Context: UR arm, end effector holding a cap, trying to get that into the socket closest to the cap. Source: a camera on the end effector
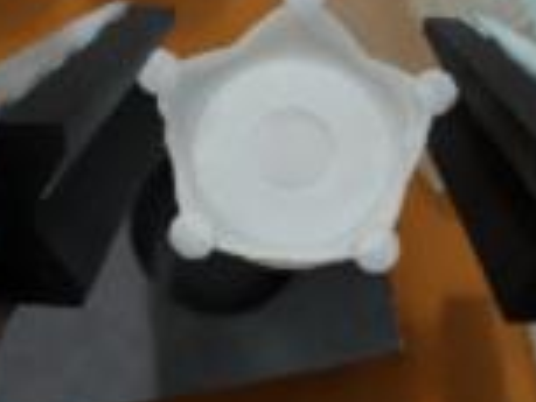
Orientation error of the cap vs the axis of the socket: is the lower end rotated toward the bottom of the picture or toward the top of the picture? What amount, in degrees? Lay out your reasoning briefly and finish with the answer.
Lower end at (291, 172)
30 mm back along its center line: (293, 119)
If it were straight, that would be at (324, 135)
The difference has a component of 15.2 px toward the top of the picture
At about 6.14 px/mm, that's 15.2 / 6.14 = 2.5 mm
Its tail end leans asin(2.5 / 30) = 5° that way, so its lower end points toward the bottom of the picture
Answer: Down, 5°
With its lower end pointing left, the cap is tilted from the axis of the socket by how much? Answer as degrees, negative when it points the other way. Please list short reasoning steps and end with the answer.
Lower end at (291, 172)
30 mm back along its center line: (293, 119)
If it were straight, that would be at (324, 135)
The difference has a component of 30.2 px left
At about 6.27 px/mm, that's 30.2 / 6.27 = 4.8 mm
Its tail end leans asin(4.8 / 30) = 9° that way, so its lower end points right
Answer: -9
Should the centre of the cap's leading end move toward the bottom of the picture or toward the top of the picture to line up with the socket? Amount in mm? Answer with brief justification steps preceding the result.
Lower end at (291, 172), socket at (224, 220)
Gap along the axis ≈ 10.6 mm
Pushed straight in, it lands at (282, 182)
Its miss has a component of 40.0 px toward the top of the picture
Scale that way ≈ 4.73 px/mm
Offset = 40.0 / 4.73 = 8.5 mm
Answer: Down, 8.5 mm
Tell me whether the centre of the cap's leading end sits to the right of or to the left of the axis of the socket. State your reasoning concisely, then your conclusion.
Lower end at (291, 172), socket at (224, 220)
Gap along the axis ≈ 10.6 mm
Pushed straight in, it lands at (282, 182)
Its miss has a component of 58.1 px right
Scale that way ≈ 4.76 px/mm
Offset = 58.1 / 4.76 = 12.2 mm
Answer: Right
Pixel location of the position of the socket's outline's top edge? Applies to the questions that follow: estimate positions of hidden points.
(225, 128)
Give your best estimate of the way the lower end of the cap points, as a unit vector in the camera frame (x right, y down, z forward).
[-0.01, 0.21, 0.98]
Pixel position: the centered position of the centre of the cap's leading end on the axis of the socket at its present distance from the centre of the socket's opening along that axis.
(228, 213)
